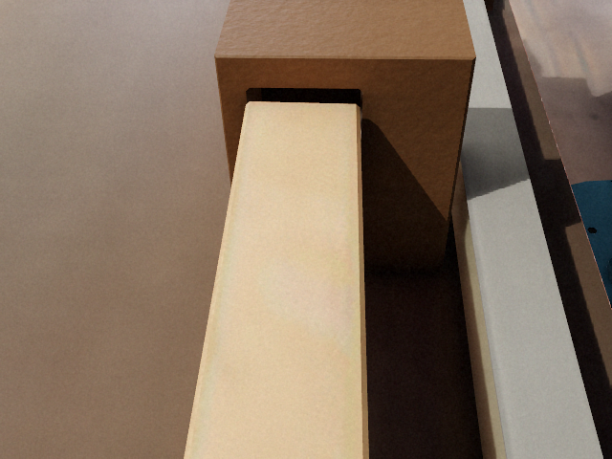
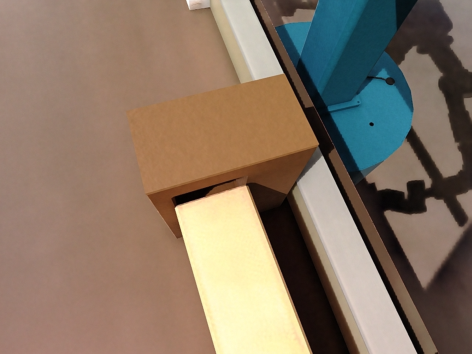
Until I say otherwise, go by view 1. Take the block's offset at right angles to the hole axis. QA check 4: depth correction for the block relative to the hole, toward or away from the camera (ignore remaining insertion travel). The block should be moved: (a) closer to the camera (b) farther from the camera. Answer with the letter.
a
